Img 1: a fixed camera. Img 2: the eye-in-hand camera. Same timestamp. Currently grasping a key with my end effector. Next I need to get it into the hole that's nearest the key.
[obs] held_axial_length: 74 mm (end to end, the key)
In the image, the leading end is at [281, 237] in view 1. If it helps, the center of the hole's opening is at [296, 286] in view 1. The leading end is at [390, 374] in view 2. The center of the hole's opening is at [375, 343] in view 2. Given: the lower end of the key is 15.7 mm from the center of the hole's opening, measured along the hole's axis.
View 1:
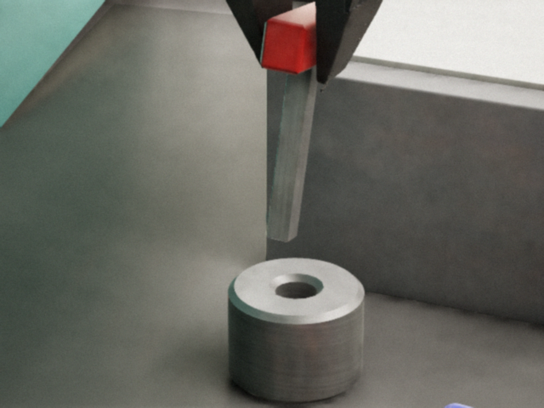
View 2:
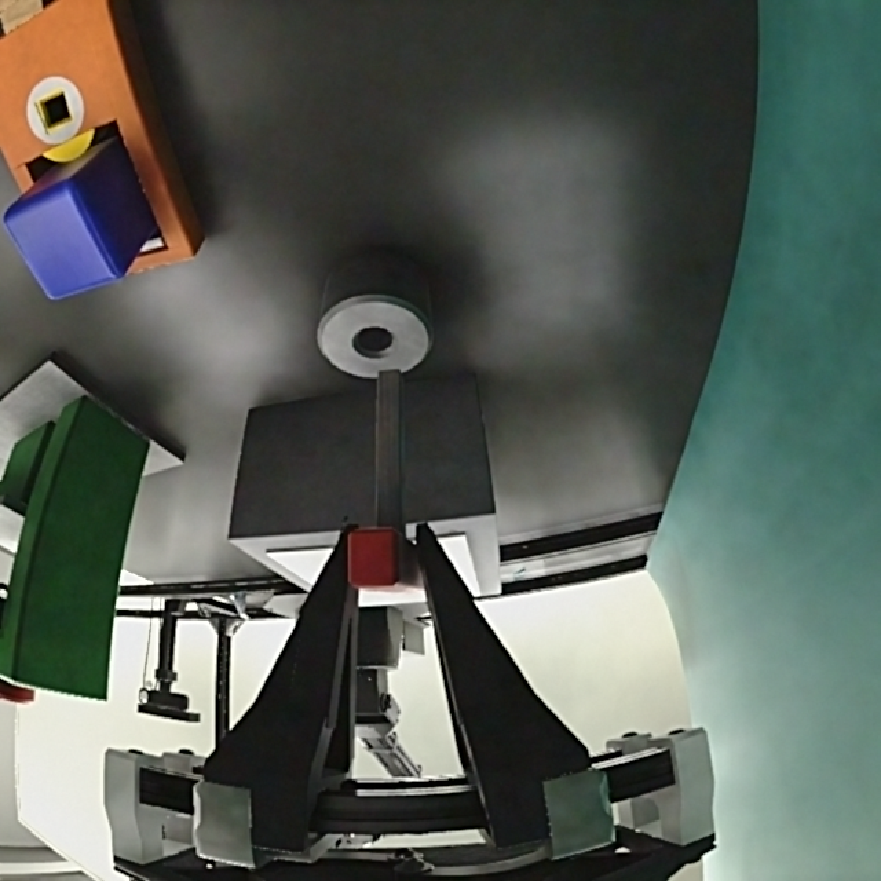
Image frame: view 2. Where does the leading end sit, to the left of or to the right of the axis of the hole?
right
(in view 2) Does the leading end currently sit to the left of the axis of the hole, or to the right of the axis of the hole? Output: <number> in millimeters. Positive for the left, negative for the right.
-6.0
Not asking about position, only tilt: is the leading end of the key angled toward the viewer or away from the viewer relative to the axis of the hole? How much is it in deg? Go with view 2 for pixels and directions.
toward, 11°
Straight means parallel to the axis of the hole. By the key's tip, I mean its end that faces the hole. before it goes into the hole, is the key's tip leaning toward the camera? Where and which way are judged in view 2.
yes
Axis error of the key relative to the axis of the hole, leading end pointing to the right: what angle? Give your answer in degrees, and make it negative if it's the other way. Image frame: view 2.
0
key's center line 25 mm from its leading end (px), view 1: [291, 162]
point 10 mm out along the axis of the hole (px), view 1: [296, 258]
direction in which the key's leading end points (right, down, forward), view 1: [-0.13, 0.95, 0.28]
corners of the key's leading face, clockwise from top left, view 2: [377, 370], [399, 367], [404, 378], [382, 380]
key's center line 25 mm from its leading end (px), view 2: [390, 440]
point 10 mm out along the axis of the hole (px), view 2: [374, 362]
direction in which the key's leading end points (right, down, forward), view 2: [-0.04, -0.93, 0.36]
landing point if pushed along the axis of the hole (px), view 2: [390, 342]
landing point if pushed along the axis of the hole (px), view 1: [280, 281]
